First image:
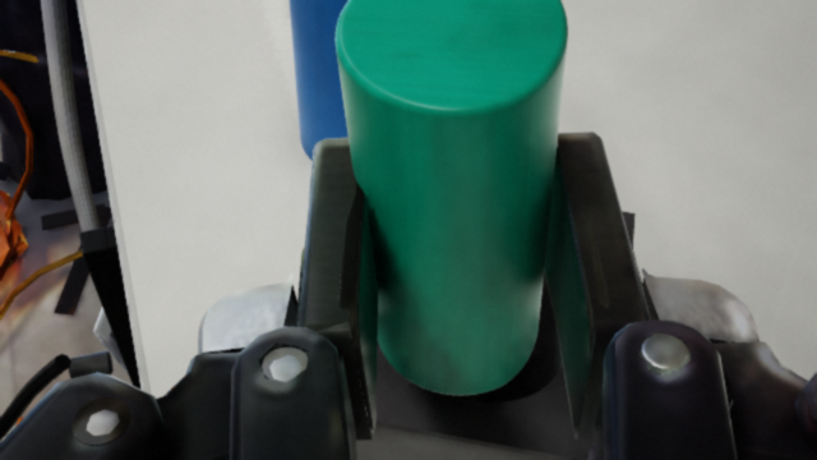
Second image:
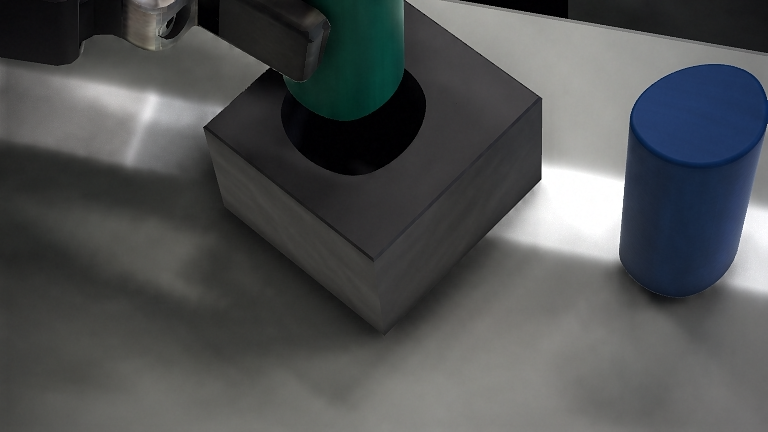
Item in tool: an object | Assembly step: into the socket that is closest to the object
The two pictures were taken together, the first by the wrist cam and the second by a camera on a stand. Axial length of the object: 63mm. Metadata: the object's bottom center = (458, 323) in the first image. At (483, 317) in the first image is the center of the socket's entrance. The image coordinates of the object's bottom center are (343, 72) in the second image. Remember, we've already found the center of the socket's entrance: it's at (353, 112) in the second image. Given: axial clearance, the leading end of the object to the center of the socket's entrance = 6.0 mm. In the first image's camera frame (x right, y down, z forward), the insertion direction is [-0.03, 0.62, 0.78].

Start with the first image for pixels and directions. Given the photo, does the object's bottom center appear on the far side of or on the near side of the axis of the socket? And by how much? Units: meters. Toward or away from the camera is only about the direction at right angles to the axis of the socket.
0.0061 m to the near side
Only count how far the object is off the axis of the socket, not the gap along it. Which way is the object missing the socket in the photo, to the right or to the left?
It's missing it to the left.
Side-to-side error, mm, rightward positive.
-4.0 mm
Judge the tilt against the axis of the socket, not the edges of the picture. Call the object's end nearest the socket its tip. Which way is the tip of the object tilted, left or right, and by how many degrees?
Right, 5 degrees
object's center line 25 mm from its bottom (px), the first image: (456, 229)
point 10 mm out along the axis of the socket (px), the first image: (488, 284)
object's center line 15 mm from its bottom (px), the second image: (341, 31)
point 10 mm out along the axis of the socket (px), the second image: (350, 88)
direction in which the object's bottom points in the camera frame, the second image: [0.02, 0.55, 0.83]
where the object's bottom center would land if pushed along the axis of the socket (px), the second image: (345, 87)
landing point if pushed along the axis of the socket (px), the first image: (455, 342)
